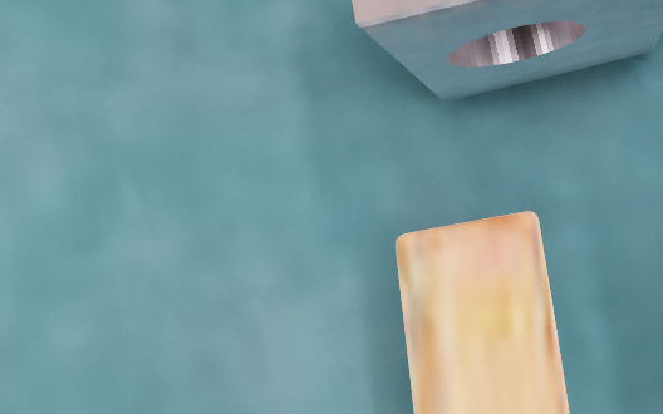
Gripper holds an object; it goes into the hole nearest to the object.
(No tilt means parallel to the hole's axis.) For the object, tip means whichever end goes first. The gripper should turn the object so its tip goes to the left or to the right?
So the tip goes to the left.
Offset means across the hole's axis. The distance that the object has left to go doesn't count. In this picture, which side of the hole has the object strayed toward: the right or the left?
It has strayed toward the left.
